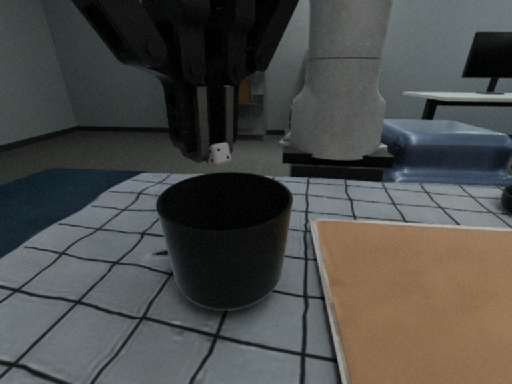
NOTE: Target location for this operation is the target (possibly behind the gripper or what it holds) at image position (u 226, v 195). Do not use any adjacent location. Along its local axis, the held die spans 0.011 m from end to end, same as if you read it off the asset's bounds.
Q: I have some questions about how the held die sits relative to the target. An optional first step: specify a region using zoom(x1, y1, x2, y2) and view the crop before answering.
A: zoom(70, 40, 360, 330)
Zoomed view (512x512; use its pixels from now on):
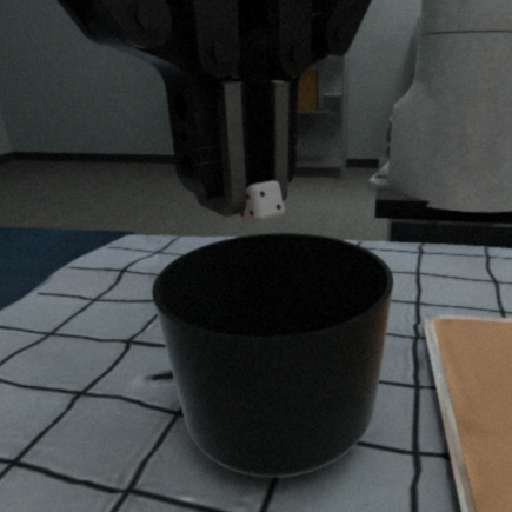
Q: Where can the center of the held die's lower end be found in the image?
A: (263, 219)
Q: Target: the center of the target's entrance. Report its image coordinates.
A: (275, 274)
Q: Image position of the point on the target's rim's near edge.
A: (280, 336)
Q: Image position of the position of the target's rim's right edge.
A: (384, 268)
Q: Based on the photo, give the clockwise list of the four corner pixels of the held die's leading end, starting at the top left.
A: (239, 224), (266, 216), (287, 215), (259, 223)
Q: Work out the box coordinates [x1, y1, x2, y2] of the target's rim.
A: [159, 235, 386, 336]
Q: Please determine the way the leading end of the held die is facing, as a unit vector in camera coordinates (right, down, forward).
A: [0.18, 0.96, 0.24]
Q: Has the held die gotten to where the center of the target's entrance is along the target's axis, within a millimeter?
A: No
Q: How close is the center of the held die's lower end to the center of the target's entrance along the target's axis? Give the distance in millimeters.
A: 17.6 mm
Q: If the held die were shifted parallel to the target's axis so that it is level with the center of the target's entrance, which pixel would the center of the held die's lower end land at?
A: (266, 270)
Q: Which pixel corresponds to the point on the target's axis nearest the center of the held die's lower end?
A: (273, 222)
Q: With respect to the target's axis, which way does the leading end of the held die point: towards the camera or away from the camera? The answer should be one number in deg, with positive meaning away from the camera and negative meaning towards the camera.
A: -12
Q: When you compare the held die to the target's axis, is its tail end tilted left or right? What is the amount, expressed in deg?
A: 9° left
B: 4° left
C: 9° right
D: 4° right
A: A
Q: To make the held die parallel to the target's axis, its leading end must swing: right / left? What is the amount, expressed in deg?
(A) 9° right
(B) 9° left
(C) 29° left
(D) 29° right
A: B
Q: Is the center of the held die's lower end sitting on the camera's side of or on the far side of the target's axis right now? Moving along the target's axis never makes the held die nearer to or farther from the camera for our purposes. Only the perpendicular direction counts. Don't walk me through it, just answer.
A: Far side
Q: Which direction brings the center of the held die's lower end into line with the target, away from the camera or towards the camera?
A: Towards
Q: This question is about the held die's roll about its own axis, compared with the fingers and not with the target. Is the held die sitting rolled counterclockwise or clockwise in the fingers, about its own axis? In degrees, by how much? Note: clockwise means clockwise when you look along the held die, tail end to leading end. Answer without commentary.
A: 0°
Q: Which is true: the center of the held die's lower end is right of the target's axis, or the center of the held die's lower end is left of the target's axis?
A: Left
